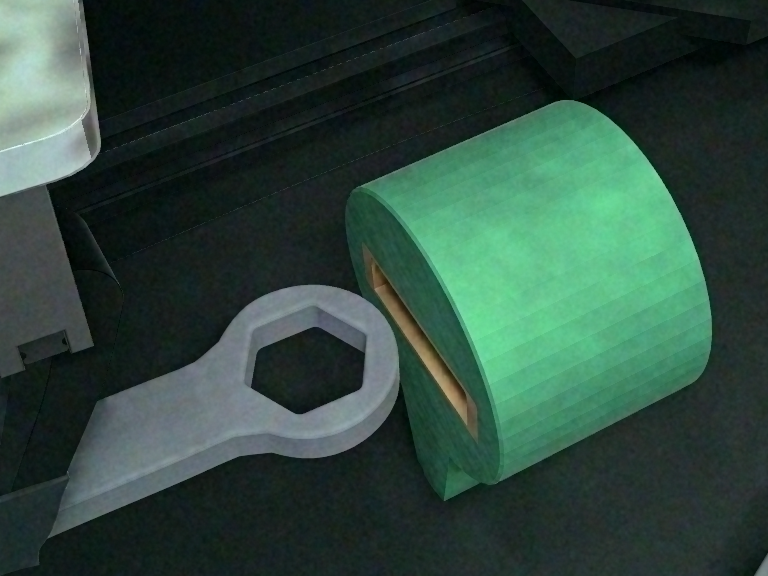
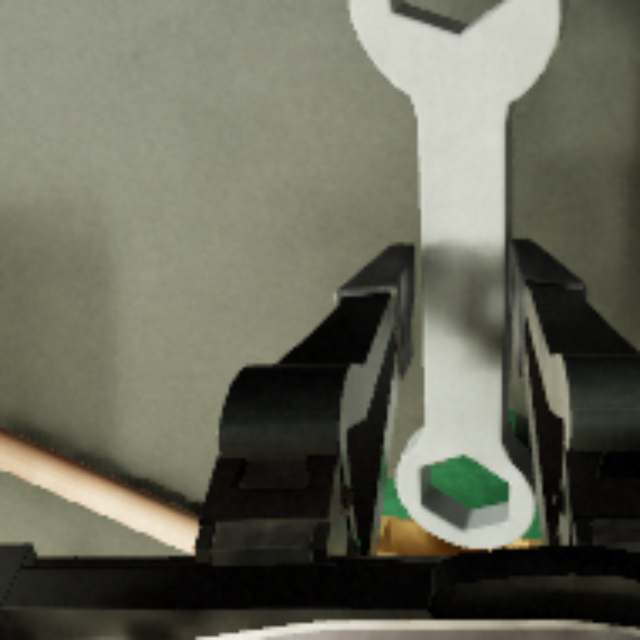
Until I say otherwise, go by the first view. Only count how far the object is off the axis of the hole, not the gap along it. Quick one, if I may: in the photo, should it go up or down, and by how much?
Down, 3.7 mm
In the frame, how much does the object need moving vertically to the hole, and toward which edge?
3.7 mm, toward the bottom edge
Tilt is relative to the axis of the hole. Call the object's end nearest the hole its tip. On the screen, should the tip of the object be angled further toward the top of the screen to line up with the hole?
Yes
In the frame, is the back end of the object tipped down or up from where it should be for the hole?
up
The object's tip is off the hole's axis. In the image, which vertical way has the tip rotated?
Down
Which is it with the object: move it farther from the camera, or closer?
Move it closer to the camera, 3.0 mm.
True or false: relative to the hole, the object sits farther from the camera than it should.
True
